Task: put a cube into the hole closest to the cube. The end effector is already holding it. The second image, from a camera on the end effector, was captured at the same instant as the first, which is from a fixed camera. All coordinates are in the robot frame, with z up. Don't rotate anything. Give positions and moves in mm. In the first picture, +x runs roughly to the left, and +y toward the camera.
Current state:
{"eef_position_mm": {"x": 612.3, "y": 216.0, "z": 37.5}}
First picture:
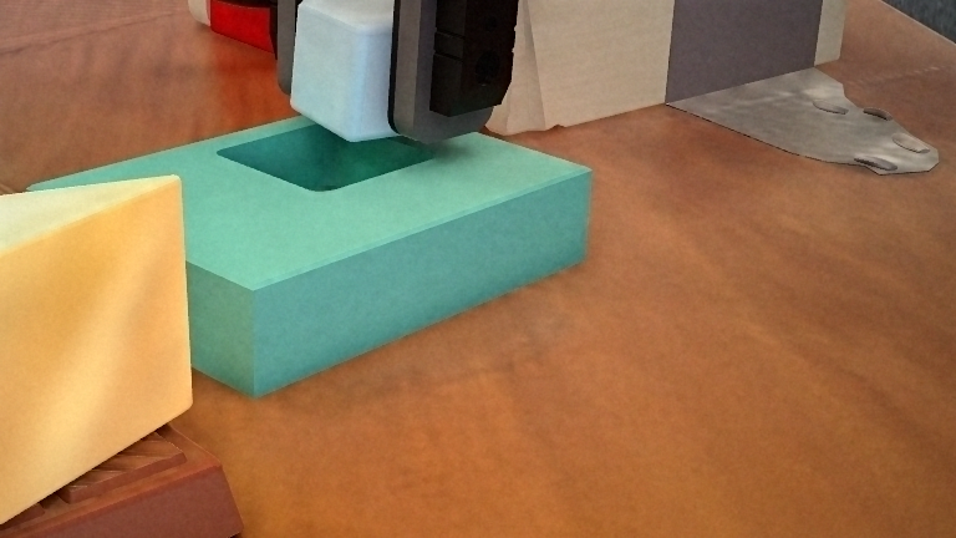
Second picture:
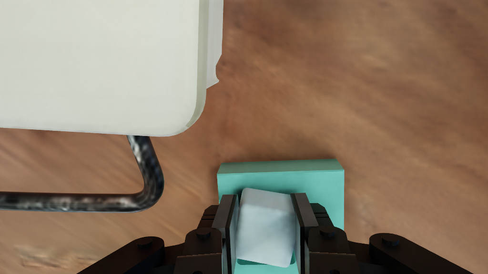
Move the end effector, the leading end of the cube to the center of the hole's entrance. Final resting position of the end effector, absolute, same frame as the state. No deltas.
{"x": 620.6, "y": 226.3, "z": 33.1}
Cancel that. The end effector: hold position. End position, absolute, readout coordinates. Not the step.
{"x": 612.3, "y": 216.0, "z": 37.5}
